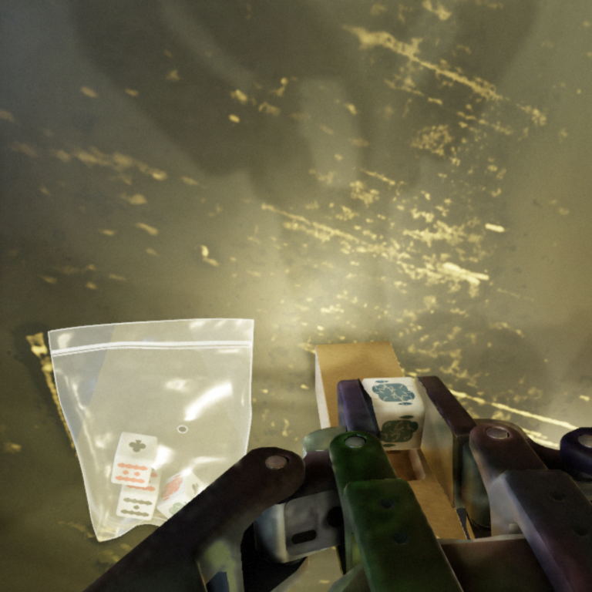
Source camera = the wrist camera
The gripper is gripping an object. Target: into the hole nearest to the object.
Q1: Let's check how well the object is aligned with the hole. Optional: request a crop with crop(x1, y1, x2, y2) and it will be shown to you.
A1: crop(320, 390, 460, 530)
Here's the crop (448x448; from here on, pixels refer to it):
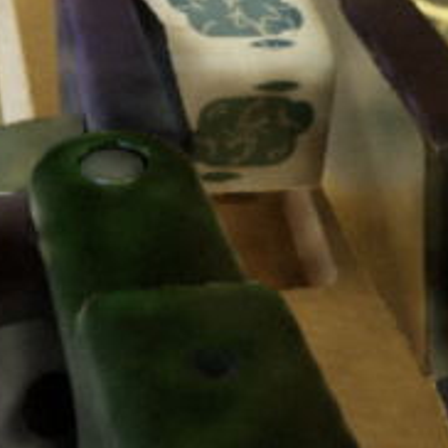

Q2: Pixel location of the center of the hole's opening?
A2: [211, 212]

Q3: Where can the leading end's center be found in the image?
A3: [220, 137]

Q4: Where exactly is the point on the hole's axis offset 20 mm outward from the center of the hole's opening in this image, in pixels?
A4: [225, 54]

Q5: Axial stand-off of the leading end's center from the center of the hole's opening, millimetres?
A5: 8 mm

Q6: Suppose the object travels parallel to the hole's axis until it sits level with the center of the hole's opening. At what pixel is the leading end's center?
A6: [214, 197]

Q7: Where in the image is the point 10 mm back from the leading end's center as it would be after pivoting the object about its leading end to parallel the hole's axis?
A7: [227, 58]

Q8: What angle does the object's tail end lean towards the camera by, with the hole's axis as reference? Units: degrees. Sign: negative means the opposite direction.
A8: -2

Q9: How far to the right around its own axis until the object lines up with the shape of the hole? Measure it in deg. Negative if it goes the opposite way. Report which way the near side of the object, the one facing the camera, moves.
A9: -1

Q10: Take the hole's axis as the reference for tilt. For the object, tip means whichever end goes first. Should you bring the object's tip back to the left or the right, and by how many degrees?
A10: The right, 2°

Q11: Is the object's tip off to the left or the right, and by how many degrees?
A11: The left, 2°

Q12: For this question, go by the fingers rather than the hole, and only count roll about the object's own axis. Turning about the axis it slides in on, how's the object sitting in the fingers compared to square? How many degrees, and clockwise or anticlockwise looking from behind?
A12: 2 degrees anticlockwise

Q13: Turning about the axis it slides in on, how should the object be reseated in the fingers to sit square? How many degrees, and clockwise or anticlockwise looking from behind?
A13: 2 degrees clockwise

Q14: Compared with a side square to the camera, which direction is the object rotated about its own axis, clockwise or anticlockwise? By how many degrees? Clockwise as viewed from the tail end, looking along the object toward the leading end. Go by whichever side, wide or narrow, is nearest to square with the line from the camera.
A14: Anticlockwise, 18°

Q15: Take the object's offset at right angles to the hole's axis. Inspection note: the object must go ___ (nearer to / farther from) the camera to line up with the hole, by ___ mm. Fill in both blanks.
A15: Nearer to, 2 mm

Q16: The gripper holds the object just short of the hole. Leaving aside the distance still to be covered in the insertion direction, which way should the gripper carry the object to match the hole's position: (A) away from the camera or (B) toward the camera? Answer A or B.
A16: B
